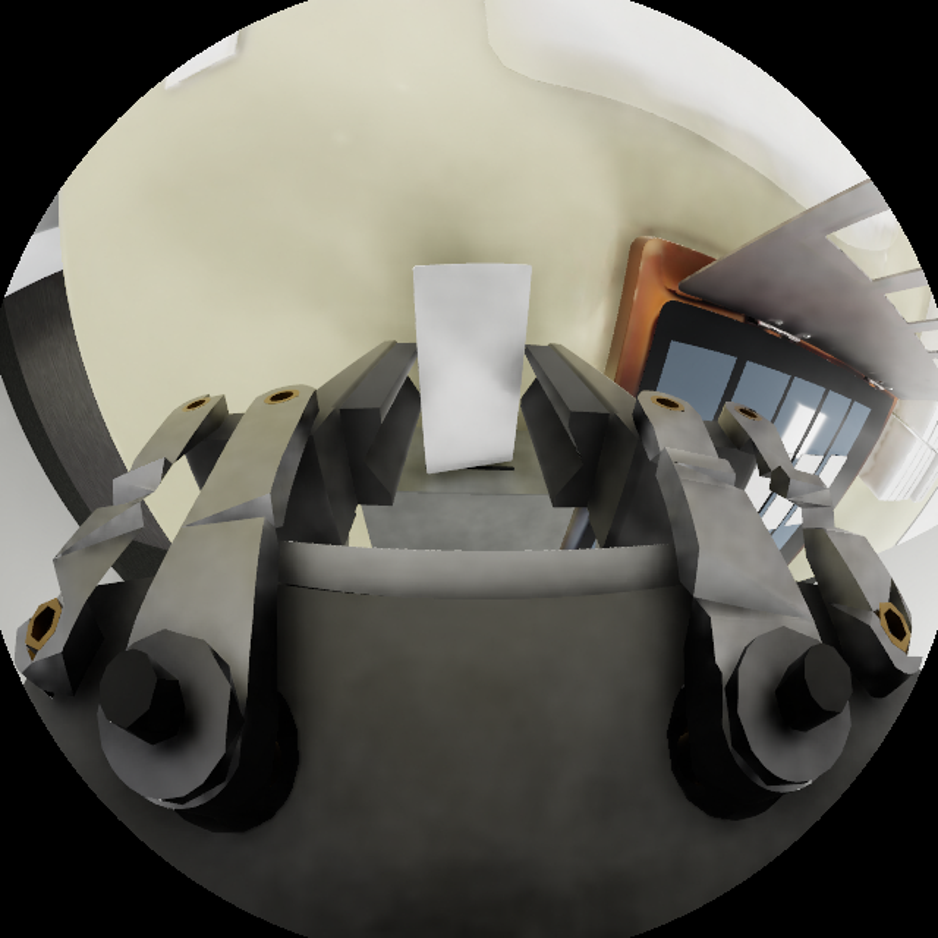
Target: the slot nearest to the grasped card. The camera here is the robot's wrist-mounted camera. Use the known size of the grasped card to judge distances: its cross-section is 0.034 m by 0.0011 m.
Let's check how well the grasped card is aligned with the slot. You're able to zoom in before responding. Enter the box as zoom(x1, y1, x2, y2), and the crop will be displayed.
zoom(350, 240, 670, 560)
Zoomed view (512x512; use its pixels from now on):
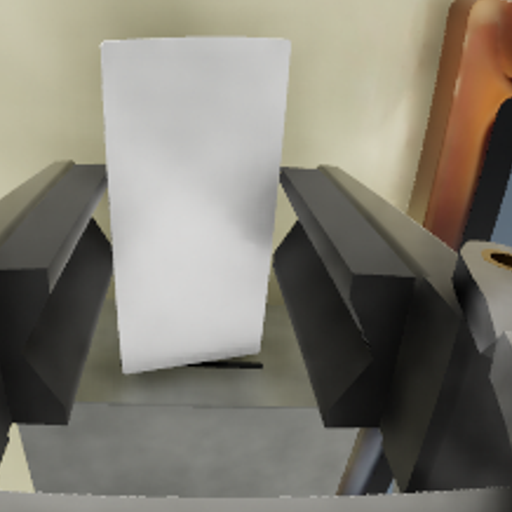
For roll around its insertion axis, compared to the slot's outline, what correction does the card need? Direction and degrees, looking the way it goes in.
Clockwise 14°
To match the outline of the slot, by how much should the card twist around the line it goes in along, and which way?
Clockwise, 14°.
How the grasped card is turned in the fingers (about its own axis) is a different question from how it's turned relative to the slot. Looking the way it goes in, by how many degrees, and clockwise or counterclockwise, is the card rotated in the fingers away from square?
It's rotated 14° counterclockwise away from square.
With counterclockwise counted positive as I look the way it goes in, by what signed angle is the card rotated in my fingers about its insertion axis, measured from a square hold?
14°
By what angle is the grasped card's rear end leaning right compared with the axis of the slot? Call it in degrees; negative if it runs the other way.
-1
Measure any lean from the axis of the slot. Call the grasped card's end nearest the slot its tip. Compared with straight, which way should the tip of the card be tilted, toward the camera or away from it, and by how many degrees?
Toward the camera, 2°
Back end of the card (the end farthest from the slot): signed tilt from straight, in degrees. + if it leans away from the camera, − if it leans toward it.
-2°
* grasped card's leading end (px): [192, 362]
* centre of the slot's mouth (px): [191, 364]
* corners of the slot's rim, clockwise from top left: [120, 359], [262, 362], [263, 369], [119, 365]
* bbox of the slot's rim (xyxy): [119, 359, 263, 369]
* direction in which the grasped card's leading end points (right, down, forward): [-0.01, 0.75, 0.66]
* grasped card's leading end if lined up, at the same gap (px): [192, 358]
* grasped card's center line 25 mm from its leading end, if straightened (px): [197, 271]
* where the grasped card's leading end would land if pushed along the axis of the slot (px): [192, 368]
